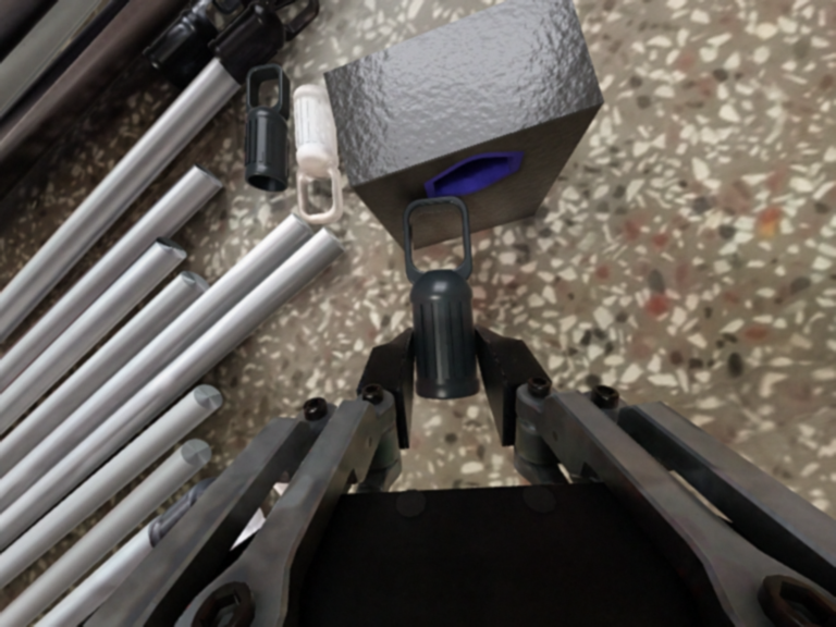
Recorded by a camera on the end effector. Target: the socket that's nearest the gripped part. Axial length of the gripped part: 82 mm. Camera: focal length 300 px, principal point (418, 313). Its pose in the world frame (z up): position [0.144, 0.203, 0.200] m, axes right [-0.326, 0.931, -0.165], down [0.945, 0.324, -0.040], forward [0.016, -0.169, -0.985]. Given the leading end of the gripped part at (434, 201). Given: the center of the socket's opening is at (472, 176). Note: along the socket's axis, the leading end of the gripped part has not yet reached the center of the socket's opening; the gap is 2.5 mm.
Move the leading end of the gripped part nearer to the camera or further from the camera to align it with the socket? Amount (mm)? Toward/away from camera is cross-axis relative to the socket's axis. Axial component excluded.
5 mm nearer
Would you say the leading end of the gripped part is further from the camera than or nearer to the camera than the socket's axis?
further
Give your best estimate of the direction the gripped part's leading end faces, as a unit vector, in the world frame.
[-0.92, -0.39, 0.01]
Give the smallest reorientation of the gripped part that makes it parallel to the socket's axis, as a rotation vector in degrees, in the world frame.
[0, -1, 10]
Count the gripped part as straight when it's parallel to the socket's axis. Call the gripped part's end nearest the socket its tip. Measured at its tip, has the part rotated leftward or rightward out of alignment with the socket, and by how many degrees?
Rightward, 10.1°
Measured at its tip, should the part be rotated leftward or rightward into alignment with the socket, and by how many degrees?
Leftward, 10.1°
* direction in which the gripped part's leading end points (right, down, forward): [-0.07, -1.00, 0.04]
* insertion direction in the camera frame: [-0.24, -0.97, 0.08]
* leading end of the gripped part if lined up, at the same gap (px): (474, 182)
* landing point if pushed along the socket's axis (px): (433, 196)
